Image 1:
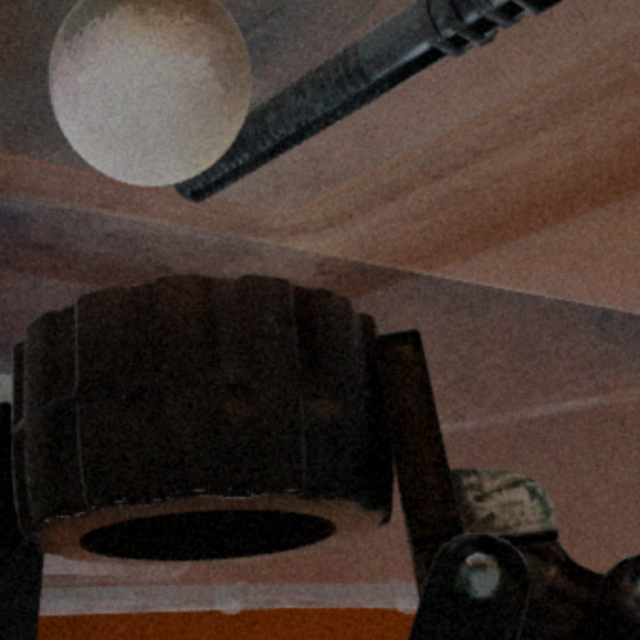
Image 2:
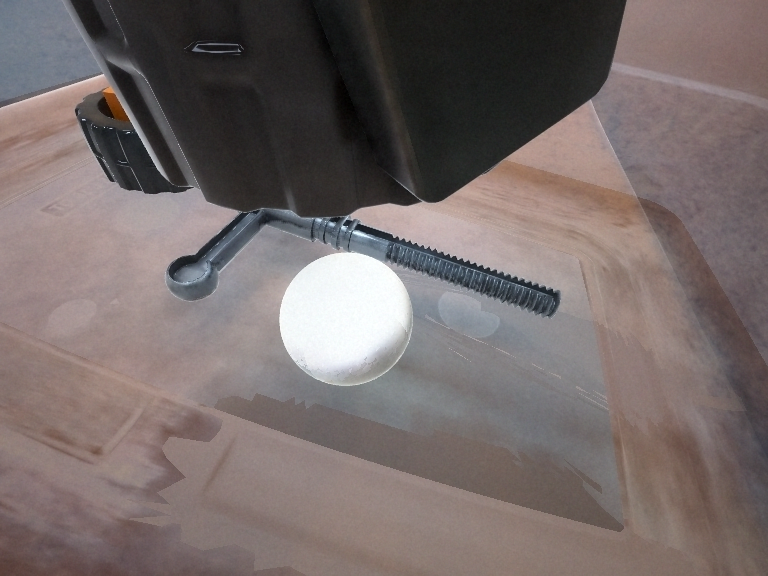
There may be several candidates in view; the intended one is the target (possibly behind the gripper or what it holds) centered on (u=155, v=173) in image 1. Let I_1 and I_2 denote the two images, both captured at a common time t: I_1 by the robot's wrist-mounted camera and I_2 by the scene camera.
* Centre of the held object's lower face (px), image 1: (196, 353)
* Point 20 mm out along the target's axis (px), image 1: (160, 279)
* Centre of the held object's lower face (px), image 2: (341, 116)
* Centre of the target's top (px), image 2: (347, 272)
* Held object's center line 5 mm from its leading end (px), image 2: (337, 85)
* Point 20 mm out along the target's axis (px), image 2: (347, 200)
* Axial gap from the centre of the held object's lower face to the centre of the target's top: 34 mm
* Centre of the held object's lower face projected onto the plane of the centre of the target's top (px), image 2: (343, 256)
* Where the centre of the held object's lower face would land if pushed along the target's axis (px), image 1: (186, 171)
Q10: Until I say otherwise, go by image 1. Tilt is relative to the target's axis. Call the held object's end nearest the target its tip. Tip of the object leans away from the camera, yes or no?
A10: Yes
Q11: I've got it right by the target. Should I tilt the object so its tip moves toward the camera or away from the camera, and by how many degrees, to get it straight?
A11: Tip toward the camera, 6°
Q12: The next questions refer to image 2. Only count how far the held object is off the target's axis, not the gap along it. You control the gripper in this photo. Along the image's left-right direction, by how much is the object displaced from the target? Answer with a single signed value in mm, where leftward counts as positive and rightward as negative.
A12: +1 mm
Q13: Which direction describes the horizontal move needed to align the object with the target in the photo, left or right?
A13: Right
